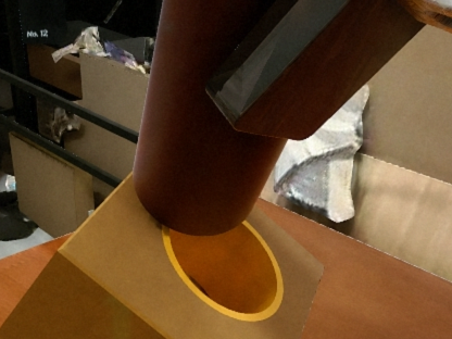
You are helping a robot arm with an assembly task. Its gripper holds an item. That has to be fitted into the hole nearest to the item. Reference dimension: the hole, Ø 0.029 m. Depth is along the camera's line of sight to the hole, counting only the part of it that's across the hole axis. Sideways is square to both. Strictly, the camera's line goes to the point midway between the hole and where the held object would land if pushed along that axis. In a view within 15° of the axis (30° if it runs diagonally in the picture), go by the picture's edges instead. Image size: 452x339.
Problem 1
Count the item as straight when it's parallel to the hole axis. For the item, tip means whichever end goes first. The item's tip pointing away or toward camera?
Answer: away

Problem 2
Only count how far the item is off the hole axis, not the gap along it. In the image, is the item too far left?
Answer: Yes

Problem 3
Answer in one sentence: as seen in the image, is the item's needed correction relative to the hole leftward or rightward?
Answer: Its needed correction is rightward.

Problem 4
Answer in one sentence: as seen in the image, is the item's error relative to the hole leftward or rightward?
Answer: Its error is leftward.

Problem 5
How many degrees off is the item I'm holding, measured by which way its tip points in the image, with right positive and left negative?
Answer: 10.8°

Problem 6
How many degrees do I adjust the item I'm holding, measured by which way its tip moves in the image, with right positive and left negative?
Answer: -10.8°

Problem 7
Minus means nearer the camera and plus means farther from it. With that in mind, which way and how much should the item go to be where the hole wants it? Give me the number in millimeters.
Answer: -2.8 mm
